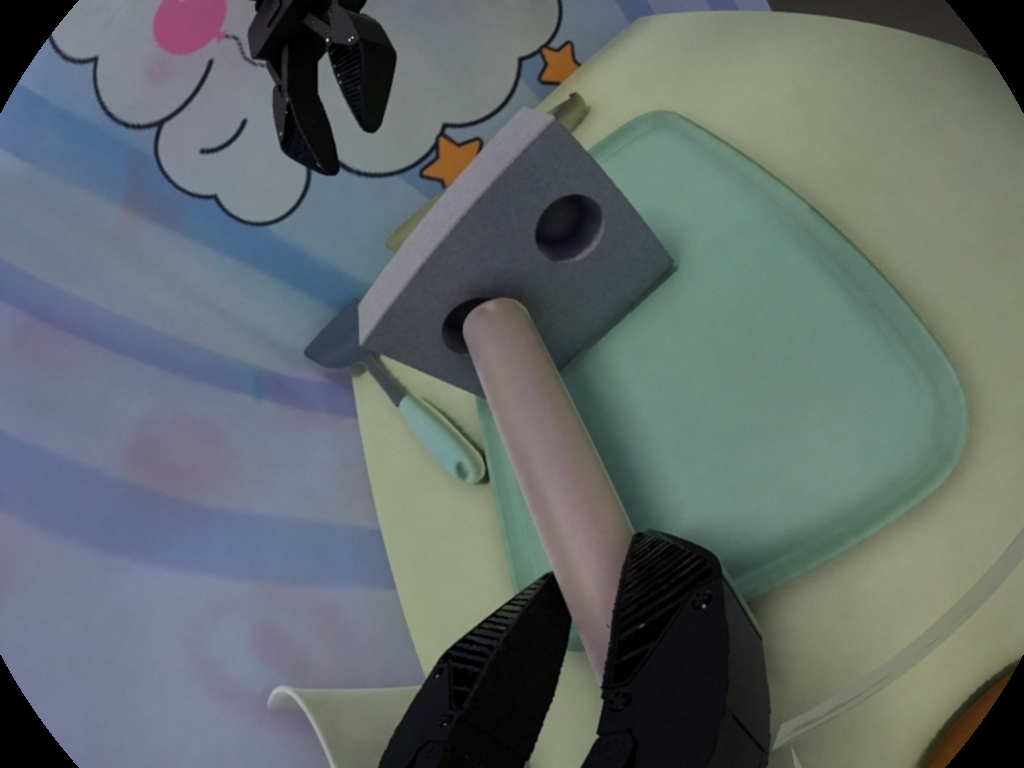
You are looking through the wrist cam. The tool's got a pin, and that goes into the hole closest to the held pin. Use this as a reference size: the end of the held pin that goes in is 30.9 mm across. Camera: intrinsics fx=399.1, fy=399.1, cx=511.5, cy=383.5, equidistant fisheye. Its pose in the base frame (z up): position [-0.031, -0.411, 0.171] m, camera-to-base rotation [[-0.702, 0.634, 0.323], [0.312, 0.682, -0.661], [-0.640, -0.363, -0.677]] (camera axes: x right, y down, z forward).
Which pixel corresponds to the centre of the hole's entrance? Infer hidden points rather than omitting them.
(477, 328)
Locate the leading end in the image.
(494, 320)
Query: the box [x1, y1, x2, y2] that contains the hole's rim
[441, 297, 512, 356]
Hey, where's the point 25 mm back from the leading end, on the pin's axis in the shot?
(512, 363)
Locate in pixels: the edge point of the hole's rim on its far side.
(489, 352)
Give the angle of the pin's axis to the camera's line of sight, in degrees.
51
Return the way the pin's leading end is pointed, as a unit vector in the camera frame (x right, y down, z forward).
[-0.33, -0.80, 0.50]
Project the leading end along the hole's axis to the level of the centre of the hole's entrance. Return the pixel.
(491, 315)
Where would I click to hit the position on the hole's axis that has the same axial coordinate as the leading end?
(479, 333)
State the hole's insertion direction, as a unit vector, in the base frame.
[0.00, -1.00, 0.00]
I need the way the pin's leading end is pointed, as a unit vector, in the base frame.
[-0.11, -0.98, 0.17]
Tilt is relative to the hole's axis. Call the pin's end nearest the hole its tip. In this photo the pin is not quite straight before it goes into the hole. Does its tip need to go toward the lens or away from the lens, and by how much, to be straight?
Away from the lens, 11°
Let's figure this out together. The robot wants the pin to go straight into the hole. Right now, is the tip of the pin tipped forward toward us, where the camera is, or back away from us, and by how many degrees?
Forward toward us, 11 degrees.
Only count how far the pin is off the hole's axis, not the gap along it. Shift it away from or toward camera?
Away
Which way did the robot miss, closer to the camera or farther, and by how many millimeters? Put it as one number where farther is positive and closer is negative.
-3.6 mm
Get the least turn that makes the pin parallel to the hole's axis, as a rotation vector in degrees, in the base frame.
[10, 0, 6]
